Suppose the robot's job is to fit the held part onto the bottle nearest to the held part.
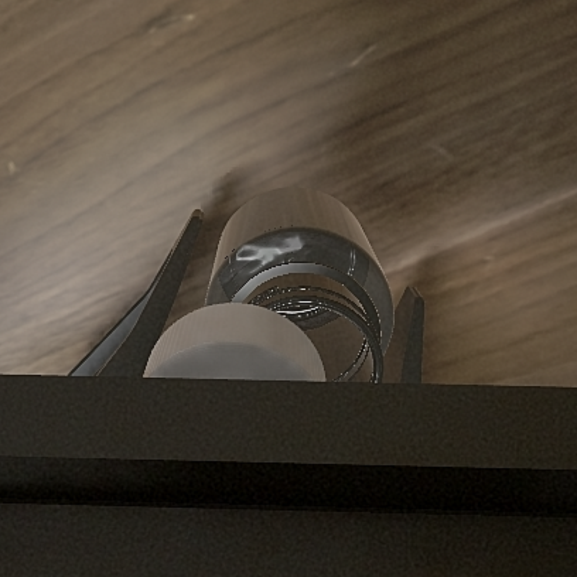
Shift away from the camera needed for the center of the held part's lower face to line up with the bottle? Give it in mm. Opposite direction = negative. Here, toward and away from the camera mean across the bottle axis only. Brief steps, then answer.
Leading end at (234, 386), bottle at (303, 371)
Gap along the axis ≈ 3.2 mm
Pushed straight on, it lands at (235, 379)
Its miss has a component of 7.7 px further from the camera
Scale that way ≈ 4.31 px/mm
Offset = 7.7 / 4.31 = 1.8 mm
So: -1.8
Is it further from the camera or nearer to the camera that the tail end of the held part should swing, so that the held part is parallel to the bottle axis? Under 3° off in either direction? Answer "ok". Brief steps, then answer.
If it were straight, the held part would be seen about 27° from end-on
It's seen about 28° from end-on
Its tail end leans 28 - 27 = 1° further from the camera, so its leading end points nearer to the camera
So: ok
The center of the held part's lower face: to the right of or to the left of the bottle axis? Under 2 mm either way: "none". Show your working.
Leading end at (234, 386), bottle at (303, 371)
Gap along the axis ≈ 3.2 mm
Pushed straight on, it lands at (235, 379)
Its miss has a component of 68.3 px to the left
Scale that way ≈ 4.78 px/mm
Offset = 68.3 / 4.78 = 14.3 mm
So: Left
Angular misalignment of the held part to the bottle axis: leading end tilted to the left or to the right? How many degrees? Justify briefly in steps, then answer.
Leading end at (234, 386)
10 mm back along its center line: (232, 410)
If it were straight, that would be at (232, 409)
The difference has a component of 0.0 px to the left
At about 5.15 px/mm, that's 0.0 / 5.15 = 0.0 mm
Its tail end leans asin(0.0 / 10) = 0° that way
So: 0°
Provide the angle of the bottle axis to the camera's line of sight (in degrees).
26
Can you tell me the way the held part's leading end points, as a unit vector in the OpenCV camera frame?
[0.07, -0.34, 0.94]
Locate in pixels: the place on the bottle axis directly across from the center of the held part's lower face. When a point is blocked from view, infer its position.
(304, 378)
